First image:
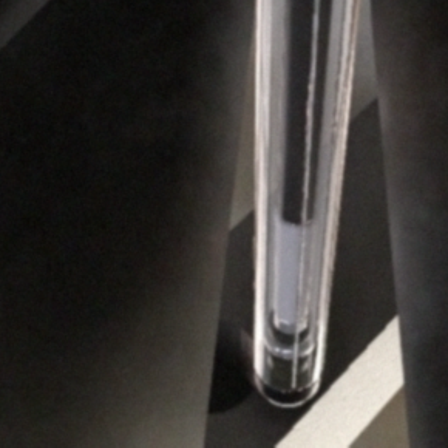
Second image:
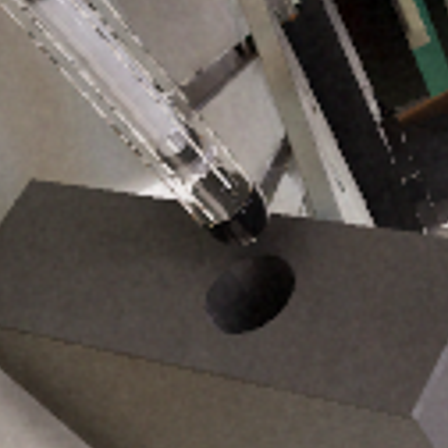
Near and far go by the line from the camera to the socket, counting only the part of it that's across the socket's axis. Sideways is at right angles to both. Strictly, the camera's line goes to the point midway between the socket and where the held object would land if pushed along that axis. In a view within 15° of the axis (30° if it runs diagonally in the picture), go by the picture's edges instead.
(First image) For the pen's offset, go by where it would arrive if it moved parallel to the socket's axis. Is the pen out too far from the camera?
No
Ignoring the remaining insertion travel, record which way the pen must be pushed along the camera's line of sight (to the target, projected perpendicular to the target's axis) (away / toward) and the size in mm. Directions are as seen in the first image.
Away, 2.5 mm
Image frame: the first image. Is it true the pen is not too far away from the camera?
Yes
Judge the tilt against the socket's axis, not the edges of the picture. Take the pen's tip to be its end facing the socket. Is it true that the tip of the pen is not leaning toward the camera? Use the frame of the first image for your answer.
No
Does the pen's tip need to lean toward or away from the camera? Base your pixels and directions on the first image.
It needs to lean away from the camera.
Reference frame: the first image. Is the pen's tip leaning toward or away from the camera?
It's leaning toward the camera.
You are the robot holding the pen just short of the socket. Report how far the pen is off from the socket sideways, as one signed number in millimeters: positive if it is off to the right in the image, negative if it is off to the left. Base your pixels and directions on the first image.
+9.8 mm
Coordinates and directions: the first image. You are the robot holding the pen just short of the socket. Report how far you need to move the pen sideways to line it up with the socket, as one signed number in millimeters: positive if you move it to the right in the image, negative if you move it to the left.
-9.8 mm
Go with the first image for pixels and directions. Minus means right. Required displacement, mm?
9.8 mm
